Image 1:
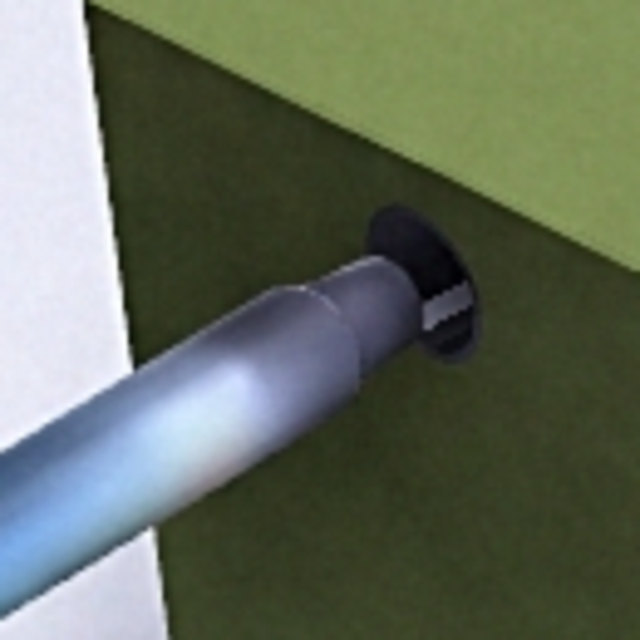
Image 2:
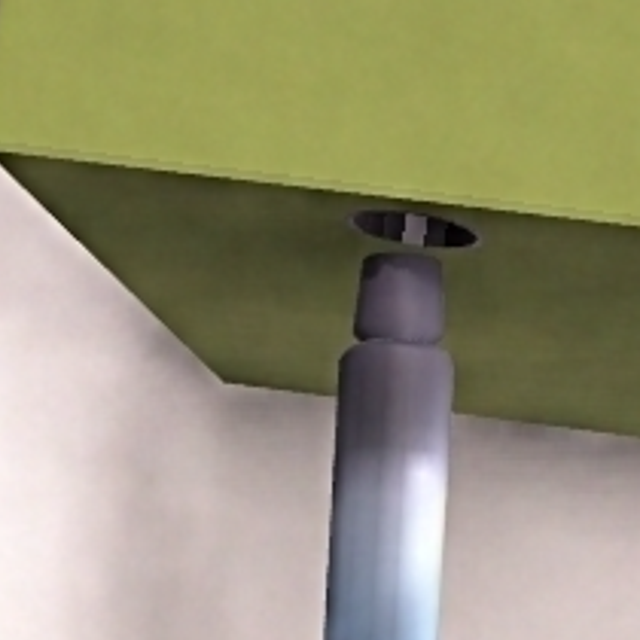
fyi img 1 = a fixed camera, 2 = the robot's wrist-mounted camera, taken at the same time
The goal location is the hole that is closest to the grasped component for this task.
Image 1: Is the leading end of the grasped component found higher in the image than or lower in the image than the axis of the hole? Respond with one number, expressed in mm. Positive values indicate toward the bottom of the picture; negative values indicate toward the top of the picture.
-0.2
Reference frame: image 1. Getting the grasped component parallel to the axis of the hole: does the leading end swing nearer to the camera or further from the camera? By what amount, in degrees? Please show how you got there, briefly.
If it were straight, the grasped component would be seen about 58° from end-on
It's seen about 51° from end-on
Its back end leans 58 - 51 = 7° nearer to the camera, so its leading end points further from the camera
Final answer: Nearer, 7°
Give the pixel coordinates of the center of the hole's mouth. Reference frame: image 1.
(423, 284)
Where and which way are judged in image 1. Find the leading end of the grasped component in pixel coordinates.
(387, 300)
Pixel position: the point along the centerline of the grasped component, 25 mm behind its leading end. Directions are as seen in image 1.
(89, 481)
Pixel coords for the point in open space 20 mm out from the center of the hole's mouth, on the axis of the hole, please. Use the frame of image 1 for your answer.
(159, 429)
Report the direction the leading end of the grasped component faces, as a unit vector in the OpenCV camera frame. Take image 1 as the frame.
[0.66, -0.41, 0.63]
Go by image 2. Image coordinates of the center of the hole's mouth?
(415, 230)
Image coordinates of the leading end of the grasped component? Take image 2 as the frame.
(402, 263)
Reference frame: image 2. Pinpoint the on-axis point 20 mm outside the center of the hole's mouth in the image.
(368, 517)
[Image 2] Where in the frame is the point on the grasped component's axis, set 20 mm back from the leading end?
(386, 550)
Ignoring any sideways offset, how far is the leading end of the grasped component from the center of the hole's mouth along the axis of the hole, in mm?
2.3 mm
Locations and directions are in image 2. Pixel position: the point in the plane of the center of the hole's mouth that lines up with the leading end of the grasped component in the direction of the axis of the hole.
(407, 230)
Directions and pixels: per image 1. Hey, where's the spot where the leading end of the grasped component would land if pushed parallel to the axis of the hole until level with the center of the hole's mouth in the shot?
(417, 284)
